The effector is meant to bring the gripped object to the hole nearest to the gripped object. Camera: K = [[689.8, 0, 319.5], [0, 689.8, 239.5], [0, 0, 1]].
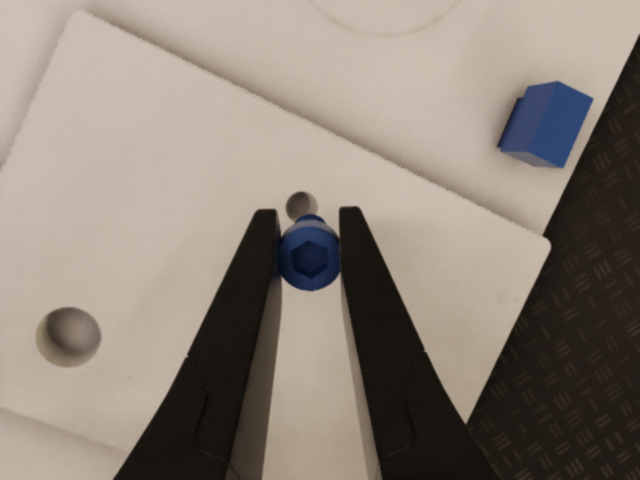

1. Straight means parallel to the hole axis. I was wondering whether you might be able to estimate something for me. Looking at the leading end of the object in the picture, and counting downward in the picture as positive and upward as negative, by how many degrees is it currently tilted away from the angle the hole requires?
-4.2°

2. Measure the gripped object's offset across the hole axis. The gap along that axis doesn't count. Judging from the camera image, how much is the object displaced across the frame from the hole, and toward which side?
3 mm toward the left

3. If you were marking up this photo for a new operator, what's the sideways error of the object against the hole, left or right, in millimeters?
Left, 3 mm

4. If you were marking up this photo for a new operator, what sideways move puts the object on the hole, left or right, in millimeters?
Right, 3 mm

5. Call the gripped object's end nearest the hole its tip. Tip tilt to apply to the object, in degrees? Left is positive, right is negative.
+9.4°

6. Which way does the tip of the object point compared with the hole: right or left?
Right

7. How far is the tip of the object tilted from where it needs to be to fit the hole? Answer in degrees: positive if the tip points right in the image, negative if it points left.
+9.4°

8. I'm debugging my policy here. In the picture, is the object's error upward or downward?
Downward

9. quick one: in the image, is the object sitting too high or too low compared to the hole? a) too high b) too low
b
